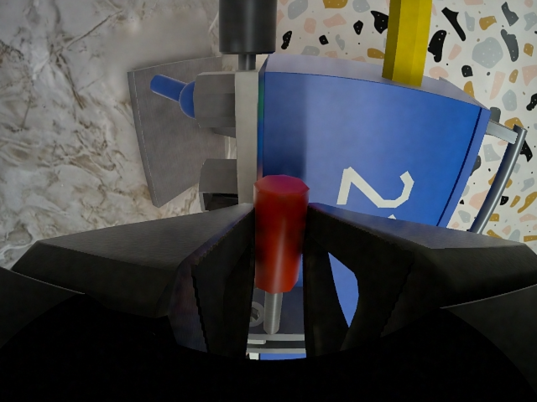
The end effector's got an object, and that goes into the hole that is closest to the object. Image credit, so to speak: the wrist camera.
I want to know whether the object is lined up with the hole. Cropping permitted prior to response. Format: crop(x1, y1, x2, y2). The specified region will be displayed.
crop(220, 300, 320, 400)
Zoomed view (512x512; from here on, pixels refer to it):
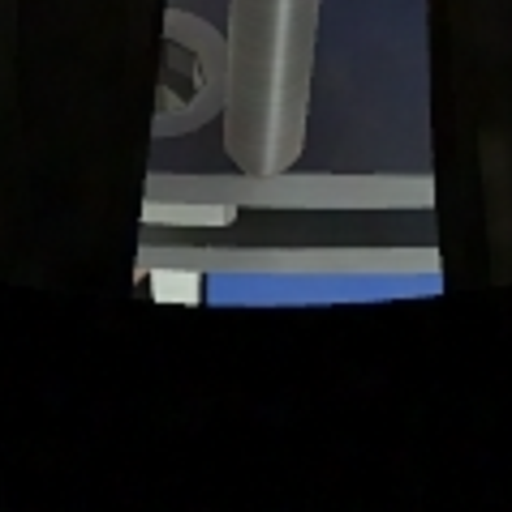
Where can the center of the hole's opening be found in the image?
(157, 70)
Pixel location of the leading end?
(260, 171)
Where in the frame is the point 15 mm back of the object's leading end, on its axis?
(268, 75)
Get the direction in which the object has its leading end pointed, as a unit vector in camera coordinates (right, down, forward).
[-0.04, 0.90, 0.44]
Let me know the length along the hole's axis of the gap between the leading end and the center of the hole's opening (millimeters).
6.8
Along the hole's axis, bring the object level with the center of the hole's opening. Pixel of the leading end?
(258, 200)
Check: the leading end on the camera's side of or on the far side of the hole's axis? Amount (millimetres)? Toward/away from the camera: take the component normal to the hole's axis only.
15.1 mm to the camera's side
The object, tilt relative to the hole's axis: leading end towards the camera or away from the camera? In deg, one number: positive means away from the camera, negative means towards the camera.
-9
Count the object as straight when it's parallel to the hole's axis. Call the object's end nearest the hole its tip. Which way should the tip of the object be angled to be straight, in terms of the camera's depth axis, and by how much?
Away from the camera, 9°
